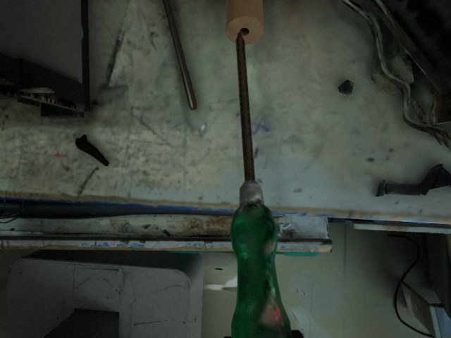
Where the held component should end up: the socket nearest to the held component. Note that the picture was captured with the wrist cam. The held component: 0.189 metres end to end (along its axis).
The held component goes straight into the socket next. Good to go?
Not yet. Swing the held component's rear end 3° left, pivoting on its leading end. Move the held component 3 mm right and 4 mm away from the camera. Then guide it straight in.
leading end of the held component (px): (239, 33)
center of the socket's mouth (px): (244, 31)
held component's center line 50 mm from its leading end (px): (245, 109)
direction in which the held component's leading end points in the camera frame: [-0.04, -0.93, 0.38]
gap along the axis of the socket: 5 mm
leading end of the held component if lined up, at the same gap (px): (244, 38)
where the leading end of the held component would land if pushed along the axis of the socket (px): (239, 26)
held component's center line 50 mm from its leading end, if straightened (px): (239, 110)
